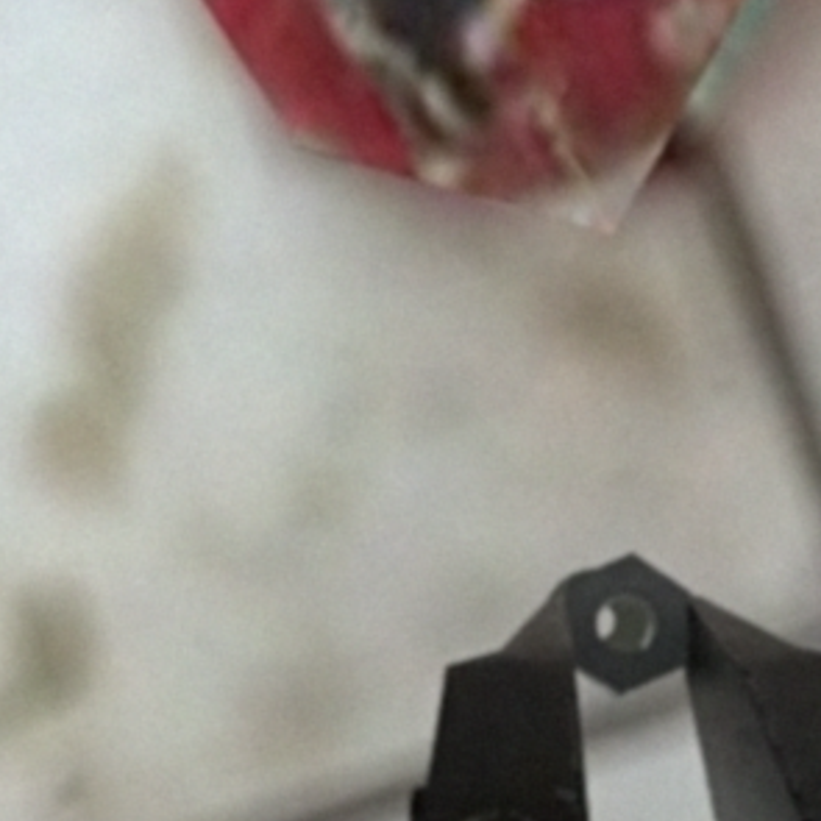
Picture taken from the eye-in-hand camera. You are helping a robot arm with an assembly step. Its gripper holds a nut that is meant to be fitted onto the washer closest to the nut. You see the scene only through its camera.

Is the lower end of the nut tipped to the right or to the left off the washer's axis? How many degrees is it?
4° left
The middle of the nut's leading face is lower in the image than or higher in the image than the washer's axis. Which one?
lower
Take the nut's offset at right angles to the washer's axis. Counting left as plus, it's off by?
-3.5 mm
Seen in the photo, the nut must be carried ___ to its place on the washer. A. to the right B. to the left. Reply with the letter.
B
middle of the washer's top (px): (595, 621)
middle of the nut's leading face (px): (621, 630)
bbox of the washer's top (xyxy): [542, 567, 649, 674]
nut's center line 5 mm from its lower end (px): (625, 625)
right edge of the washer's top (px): (649, 620)
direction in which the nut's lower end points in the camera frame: [0.03, 0.12, 0.99]
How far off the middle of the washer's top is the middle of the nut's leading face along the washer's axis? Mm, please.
Hard to tell from nearly end-on: roughly 11 to 28 mm. A side view would help.
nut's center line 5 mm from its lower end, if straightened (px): (622, 629)
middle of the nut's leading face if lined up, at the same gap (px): (593, 613)
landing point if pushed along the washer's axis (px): (619, 634)
